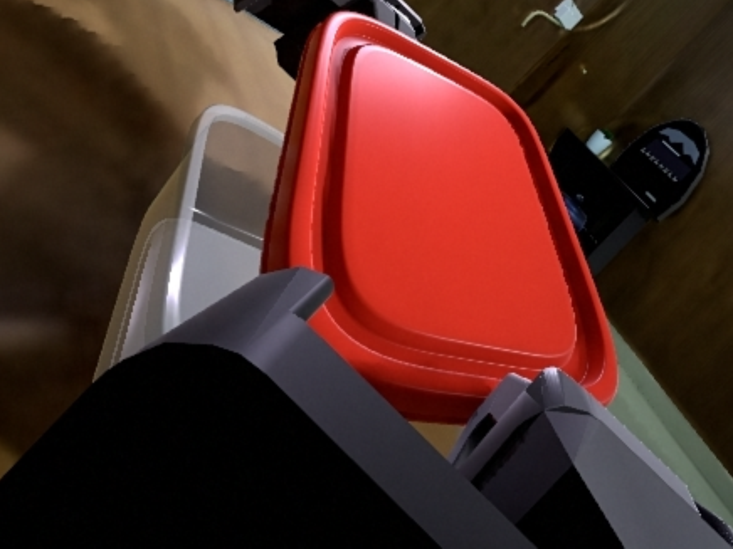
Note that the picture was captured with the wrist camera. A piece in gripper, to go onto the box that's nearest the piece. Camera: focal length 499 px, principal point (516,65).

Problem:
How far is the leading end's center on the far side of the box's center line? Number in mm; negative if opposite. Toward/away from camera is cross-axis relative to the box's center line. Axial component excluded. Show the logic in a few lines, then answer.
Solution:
Leading end at (445,184), box at (332,257)
Gap along the axis ≈ 50.8 mm
Pushed straight on, it lands at (346,282)
Its miss has a component of 7.1 px nearer to the camera
Scale that way ≈ 1.38 px/mm
Offset = 7.1 / 1.38 = 5.1 mm
Answer: -5.1
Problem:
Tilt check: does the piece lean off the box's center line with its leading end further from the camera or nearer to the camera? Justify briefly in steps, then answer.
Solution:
If it were straight, the piece would be seen about 77° from end-on
It's seen about 56° from end-on
Its rear end leans 77 - 56 = 21° nearer to the camera, so its leading end points further from the camera
Answer: further
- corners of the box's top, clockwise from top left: (204,83), (397,202), (503,491), (132,428)
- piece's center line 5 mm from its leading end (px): (454,176)
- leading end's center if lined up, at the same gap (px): (428,162)
